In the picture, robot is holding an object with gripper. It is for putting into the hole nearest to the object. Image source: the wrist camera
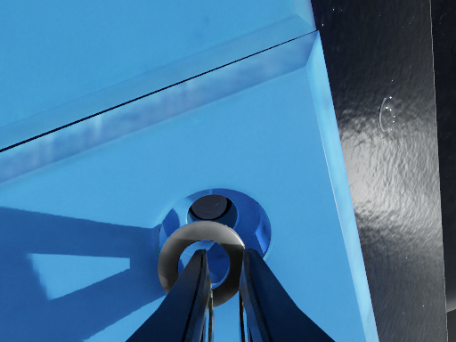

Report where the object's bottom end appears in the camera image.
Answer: x=203, y=263

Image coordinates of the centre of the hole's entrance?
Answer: x=216, y=239

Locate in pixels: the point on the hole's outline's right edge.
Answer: x=270, y=231

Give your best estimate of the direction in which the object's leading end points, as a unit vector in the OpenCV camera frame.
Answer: [-0.16, -0.07, 0.99]

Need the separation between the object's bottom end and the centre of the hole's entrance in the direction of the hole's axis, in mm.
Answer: 7.2

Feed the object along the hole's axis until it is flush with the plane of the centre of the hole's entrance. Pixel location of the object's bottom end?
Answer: x=202, y=250

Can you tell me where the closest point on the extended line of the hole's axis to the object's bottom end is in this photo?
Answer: x=218, y=252

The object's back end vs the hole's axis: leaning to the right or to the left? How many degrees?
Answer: 3° right

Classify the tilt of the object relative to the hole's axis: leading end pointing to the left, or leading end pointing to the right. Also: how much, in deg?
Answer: 3° left

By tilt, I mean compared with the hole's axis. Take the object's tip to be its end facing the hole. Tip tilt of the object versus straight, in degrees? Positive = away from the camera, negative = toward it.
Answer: +17°

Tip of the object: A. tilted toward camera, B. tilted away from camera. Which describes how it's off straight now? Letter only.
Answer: B

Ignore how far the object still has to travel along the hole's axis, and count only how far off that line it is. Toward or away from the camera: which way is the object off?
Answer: Away from the camera

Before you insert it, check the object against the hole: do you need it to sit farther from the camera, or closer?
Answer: Closer
